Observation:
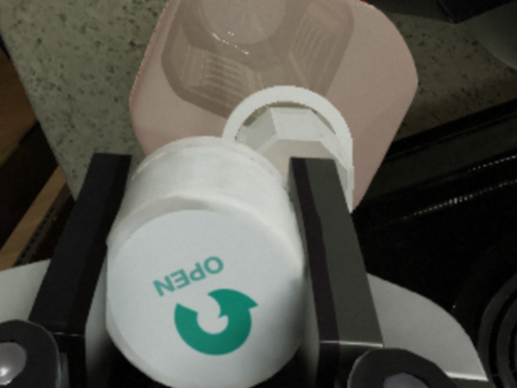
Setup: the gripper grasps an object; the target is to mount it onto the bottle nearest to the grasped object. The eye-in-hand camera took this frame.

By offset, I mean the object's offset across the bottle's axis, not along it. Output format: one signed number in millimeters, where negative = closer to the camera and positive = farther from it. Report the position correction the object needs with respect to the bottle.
5.8

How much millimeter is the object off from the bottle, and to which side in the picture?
17.7 mm to the left

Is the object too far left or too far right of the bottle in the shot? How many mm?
Left, 17.7 mm

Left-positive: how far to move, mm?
-17.7 mm
